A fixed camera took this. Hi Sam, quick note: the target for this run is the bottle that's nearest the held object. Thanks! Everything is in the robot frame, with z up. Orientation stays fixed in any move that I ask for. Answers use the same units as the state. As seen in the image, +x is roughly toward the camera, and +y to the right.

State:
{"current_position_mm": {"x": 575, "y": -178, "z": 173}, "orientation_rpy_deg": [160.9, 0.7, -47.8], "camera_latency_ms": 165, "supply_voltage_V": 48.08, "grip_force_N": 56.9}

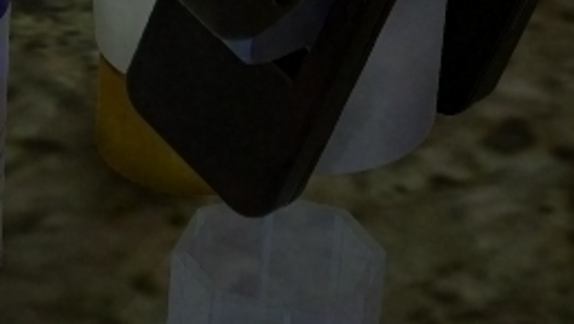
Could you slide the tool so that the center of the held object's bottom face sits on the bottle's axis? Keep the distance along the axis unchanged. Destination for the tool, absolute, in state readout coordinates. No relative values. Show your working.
Now at {"x": 575, "y": -178, "z": 173}
Move by {"x": 6, "y": -2, "z": 0}
x: 575 + 6 = 581
y: -178 - 2 = -180
z: 173 + 0 = 173
Final answer: {"x": 581, "y": -180, "z": 173}
